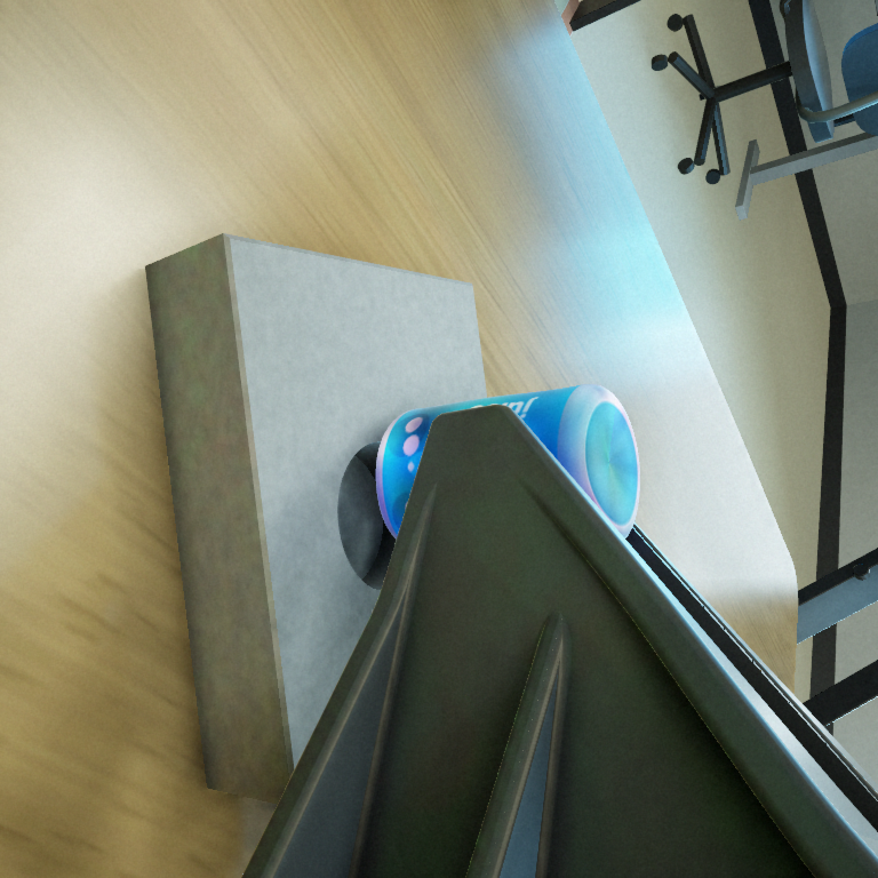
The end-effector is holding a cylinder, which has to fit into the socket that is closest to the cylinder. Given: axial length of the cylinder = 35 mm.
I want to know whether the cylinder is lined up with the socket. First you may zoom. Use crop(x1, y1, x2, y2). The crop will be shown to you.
crop(340, 240, 780, 680)
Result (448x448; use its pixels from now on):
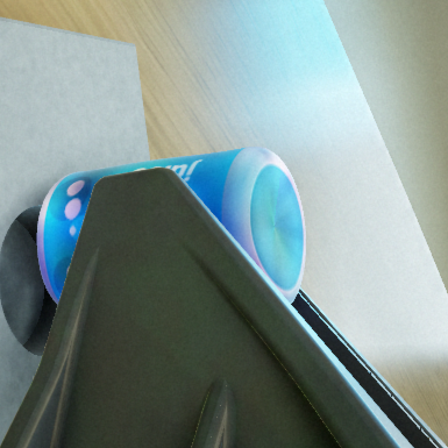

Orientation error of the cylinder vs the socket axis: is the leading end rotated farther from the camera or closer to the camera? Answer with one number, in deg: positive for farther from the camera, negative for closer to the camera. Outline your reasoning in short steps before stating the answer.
If it were straight, the cylinder would be seen about 52° from end-on
It's seen about 52° from end-on
Its rear end leans 52 - 52 = 0°
So: 0

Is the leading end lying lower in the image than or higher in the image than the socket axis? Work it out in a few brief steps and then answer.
Leading end at (71, 245), socket at (49, 280)
Gap along the axis ≈ 3.3 mm
Pushed straight in, it lands at (55, 247)
Its miss has a component of 32.0 px up in the image
Scale that way ≈ 6.36 px/mm
Offset = 32.0 / 6.36 = 5.0 mm
So: higher

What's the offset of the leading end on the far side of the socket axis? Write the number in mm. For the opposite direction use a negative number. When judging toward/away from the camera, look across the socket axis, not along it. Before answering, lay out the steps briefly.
Leading end at (71, 245), socket at (49, 280)
Gap along the axis ≈ 3.3 mm
Pushed straight in, it lands at (55, 247)
Its miss has a component of 9.2 px farther from the camera
Scale that way ≈ 4.05 px/mm
Offset = 9.2 / 4.05 = 2.3 mm
So: +2.3

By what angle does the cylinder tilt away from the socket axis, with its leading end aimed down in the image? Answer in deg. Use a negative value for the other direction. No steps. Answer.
-1

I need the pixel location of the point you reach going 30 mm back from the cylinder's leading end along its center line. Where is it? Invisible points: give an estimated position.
(246, 231)

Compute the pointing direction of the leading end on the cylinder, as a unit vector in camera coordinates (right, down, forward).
[-0.80, 0.10, 0.59]

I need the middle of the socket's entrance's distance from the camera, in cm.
12.4 cm

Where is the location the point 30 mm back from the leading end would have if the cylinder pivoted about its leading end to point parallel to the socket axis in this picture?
(246, 226)

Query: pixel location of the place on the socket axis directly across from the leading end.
(65, 279)
